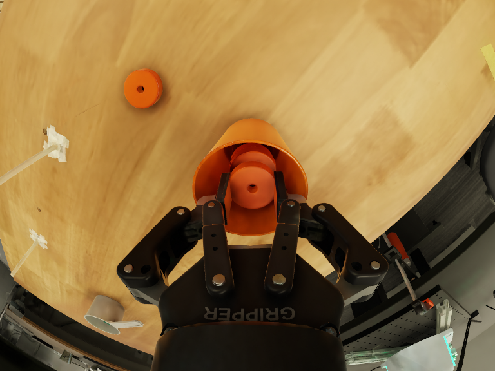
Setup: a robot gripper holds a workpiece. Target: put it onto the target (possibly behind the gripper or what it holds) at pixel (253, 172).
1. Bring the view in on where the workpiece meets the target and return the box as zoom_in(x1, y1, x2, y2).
zoom_in(210, 130, 310, 230)
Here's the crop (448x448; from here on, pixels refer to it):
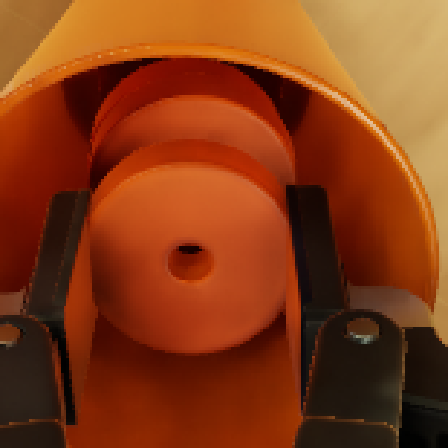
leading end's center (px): (190, 235)
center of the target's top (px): (192, 192)
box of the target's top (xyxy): [86, 96, 298, 279]
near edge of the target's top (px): (194, 94)
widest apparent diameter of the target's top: 212 px
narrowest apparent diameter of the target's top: 183 px
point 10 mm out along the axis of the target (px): (192, 222)
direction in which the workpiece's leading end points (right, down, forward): [0.03, -0.48, 0.88]
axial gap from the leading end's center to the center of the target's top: 3.3 mm
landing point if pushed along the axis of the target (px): (190, 225)

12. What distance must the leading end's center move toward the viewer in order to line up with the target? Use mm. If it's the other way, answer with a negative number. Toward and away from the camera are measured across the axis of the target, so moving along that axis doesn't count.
+6.7

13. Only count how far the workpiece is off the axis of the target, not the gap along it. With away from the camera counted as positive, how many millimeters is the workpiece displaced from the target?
6.7 mm

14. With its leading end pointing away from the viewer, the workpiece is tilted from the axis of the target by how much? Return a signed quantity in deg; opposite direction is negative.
+4
